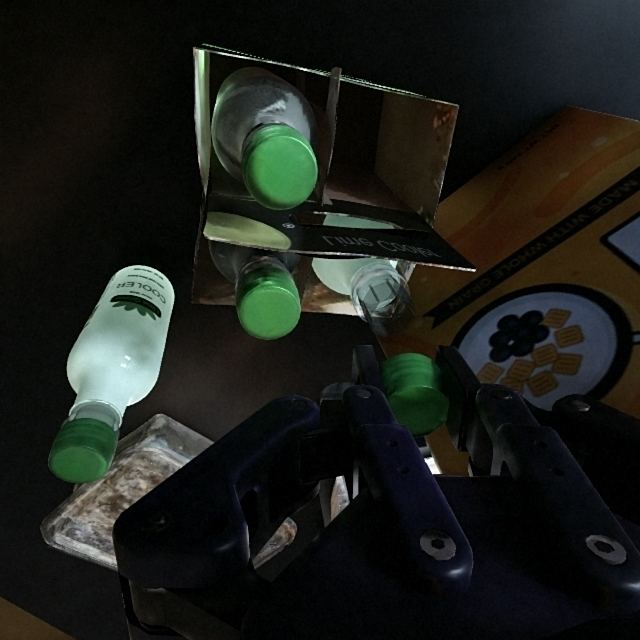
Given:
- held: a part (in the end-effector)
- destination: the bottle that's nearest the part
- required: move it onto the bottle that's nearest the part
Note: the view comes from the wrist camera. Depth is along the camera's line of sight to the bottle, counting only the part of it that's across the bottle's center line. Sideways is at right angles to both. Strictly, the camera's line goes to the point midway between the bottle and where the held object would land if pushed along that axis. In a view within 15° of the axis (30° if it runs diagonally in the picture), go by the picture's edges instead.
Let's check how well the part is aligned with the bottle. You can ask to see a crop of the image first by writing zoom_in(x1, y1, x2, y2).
zoom_in(260, 220, 460, 420)
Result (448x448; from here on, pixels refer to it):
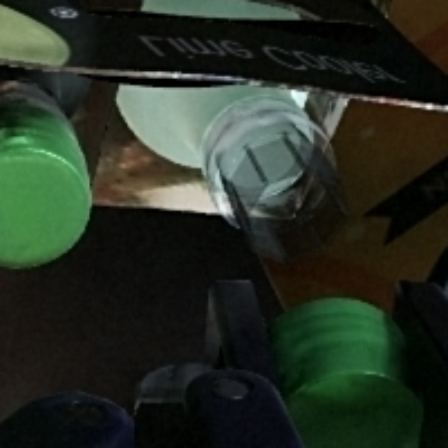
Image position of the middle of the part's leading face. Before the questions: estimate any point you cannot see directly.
(326, 357)
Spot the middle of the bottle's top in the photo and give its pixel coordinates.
(296, 216)
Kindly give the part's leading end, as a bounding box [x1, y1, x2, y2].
[249, 294, 404, 414]
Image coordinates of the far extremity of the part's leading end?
(354, 408)
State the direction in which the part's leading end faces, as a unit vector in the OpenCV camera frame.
[-0.01, -0.55, 0.83]
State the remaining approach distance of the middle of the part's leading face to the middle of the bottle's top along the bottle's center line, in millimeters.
30.6 mm
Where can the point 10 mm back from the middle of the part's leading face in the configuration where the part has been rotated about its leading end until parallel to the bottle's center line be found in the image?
(347, 397)
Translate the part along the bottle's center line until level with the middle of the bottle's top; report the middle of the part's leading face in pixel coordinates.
(275, 256)
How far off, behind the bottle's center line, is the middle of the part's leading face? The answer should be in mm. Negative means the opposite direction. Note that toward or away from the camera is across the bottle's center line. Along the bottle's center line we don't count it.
5.8
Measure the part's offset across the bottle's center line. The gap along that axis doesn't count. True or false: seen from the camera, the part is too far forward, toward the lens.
False
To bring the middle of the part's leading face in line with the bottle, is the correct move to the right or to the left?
Right
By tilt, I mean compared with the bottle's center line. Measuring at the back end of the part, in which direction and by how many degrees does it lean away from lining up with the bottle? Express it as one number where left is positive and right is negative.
+9°
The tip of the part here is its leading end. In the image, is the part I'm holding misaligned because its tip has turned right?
Yes
